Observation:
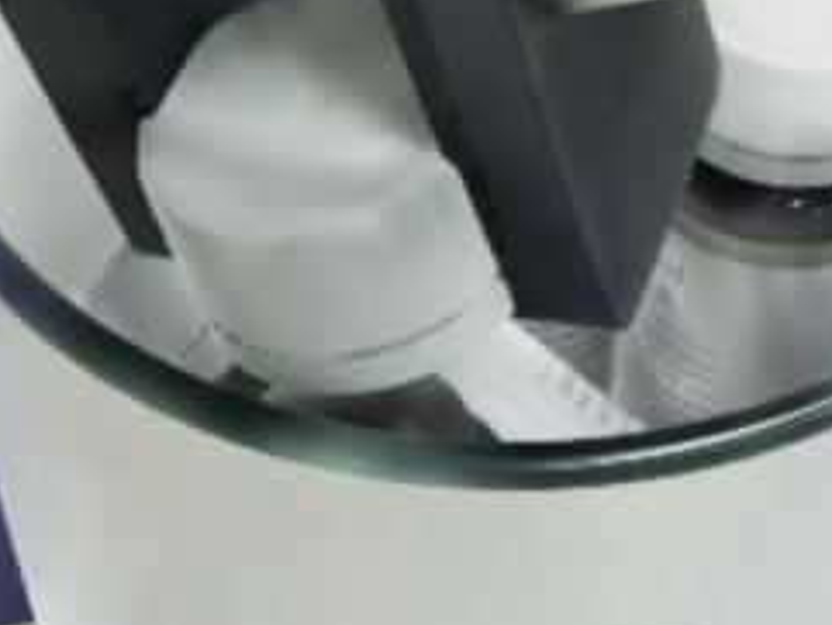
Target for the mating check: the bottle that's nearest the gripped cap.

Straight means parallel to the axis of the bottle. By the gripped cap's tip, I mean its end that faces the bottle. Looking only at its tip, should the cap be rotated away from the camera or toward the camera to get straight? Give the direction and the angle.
Away from the camera, 5°

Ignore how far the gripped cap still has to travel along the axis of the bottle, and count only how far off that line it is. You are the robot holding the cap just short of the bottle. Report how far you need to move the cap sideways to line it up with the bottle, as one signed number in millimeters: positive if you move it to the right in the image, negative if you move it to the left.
-1.8 mm

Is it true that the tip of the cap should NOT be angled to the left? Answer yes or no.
no

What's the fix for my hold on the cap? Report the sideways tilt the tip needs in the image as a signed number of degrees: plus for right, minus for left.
-13°
